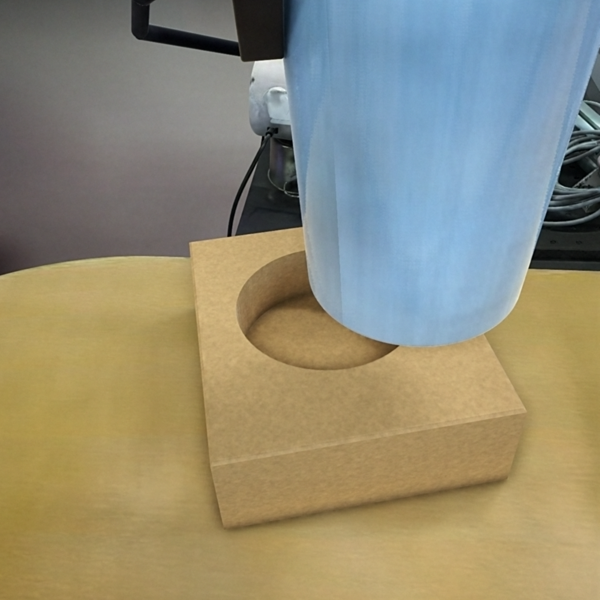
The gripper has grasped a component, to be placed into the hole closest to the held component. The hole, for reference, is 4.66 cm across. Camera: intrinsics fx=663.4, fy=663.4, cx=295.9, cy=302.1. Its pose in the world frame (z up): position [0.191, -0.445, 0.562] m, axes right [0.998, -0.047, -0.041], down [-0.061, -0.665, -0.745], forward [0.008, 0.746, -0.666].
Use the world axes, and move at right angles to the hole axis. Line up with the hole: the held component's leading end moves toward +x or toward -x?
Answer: -x
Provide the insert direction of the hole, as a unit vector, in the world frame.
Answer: [0.00, 0.00, -1.00]
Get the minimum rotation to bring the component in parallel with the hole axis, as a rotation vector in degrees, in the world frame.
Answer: [-1, 0, 0]
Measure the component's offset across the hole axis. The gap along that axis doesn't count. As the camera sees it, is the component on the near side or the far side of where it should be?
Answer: the near side
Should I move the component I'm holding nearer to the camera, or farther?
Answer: I should move it farther.
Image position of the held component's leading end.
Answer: [412, 274]
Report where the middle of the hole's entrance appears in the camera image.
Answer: [326, 303]
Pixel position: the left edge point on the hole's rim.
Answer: [237, 299]
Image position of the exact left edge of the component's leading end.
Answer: [308, 271]
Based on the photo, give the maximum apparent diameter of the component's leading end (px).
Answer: 212 px
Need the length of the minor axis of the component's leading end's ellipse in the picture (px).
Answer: 134 px
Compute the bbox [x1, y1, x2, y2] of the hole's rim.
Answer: [236, 248, 417, 369]
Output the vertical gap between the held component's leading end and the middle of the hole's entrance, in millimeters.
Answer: 28.6 mm
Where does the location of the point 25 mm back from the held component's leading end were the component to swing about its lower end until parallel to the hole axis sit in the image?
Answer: [423, 164]
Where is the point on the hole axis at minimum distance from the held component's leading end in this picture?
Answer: [325, 210]
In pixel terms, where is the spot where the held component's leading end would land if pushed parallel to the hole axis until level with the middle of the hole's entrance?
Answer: [402, 371]
